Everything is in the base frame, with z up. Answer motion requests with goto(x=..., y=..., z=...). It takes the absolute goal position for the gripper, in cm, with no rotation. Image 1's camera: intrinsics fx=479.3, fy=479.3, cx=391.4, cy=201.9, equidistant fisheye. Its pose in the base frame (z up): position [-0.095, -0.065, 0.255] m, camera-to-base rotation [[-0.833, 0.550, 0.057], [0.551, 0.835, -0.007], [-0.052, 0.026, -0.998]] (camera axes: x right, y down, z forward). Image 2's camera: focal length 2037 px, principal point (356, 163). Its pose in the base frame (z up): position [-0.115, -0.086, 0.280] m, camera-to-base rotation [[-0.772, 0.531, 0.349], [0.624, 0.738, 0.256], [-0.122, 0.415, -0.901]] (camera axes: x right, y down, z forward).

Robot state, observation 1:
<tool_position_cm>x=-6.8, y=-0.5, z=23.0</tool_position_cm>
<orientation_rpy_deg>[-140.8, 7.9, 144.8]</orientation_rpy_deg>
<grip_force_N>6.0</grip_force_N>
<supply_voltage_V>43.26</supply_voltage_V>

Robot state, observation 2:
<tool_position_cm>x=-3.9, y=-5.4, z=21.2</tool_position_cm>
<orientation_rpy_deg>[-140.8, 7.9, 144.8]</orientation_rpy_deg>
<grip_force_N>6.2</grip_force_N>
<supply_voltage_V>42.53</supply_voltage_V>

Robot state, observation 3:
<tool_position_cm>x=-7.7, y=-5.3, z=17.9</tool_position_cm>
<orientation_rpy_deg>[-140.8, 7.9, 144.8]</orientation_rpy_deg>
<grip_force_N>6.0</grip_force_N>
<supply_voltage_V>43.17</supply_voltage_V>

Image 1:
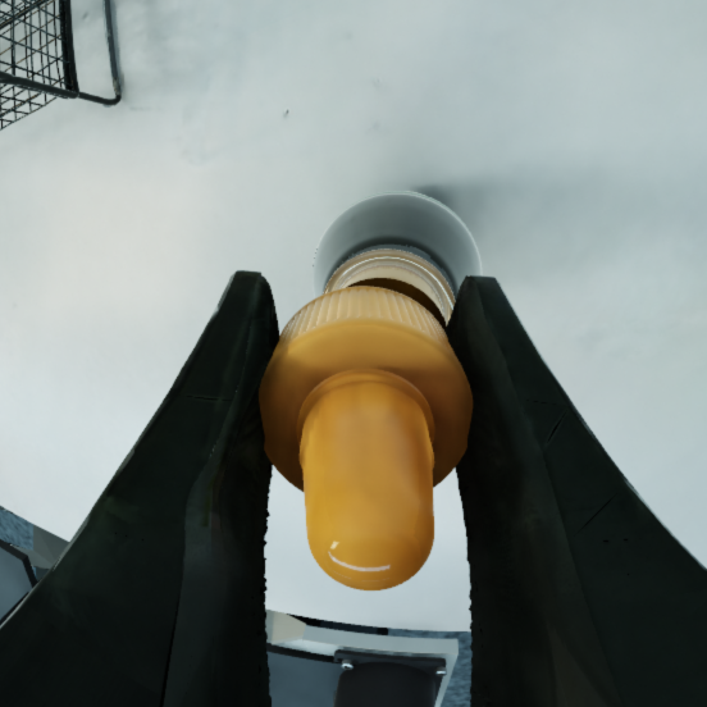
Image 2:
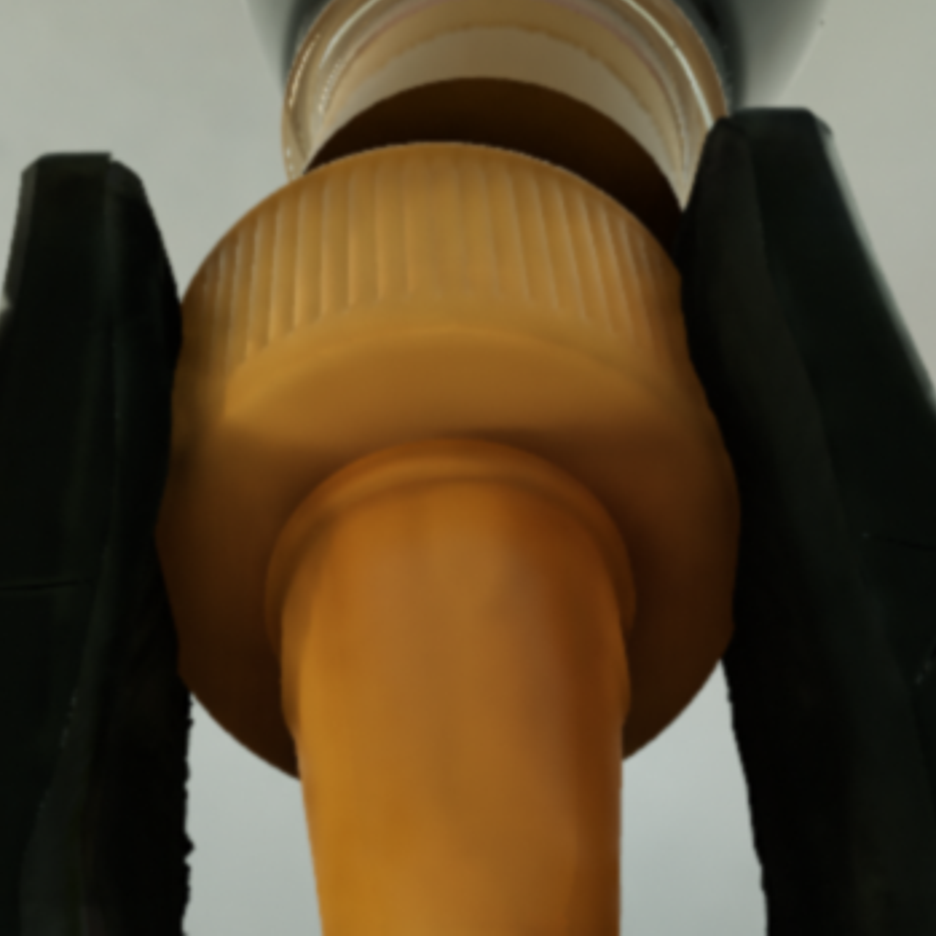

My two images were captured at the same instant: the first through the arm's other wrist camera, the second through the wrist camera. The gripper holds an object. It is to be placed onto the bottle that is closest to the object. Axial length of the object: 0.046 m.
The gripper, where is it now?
x=-7.7, y=-5.3, z=17.9
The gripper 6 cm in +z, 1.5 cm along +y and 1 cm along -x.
goto(x=-8.7, y=-3.8, z=23.9)
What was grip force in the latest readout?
6.0 N
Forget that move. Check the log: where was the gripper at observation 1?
x=-6.8, y=-0.5, z=23.0
